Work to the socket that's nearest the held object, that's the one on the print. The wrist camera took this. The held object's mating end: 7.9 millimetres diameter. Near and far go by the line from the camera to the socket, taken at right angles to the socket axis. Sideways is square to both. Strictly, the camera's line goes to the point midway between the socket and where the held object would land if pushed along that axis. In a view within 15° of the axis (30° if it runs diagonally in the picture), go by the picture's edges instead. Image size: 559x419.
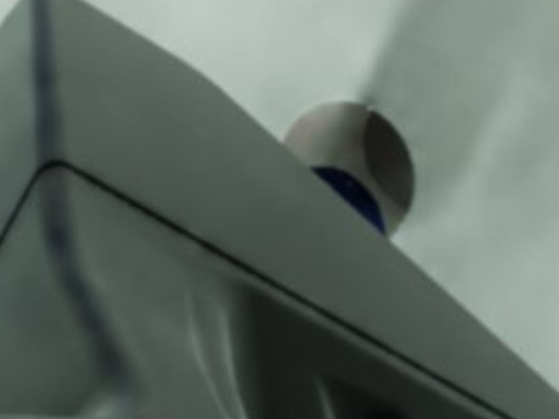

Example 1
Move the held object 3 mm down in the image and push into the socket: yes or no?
No. That move goes the wrong way. Swing the held object's rear end 8° down in the image and 3° closer to the camera, pivoting on its leading end. Move the held object 3 mm up in the image. Then guide it straight in.
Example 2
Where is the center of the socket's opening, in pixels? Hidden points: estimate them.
[344, 175]
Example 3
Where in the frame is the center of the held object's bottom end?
[327, 234]
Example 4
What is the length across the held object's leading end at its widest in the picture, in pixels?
138 px
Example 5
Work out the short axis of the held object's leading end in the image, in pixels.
115 px
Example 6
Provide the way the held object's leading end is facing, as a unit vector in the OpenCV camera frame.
[0.58, 0.16, 0.80]
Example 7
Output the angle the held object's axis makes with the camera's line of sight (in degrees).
30°
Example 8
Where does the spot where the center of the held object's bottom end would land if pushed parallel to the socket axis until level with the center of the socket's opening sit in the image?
[361, 220]
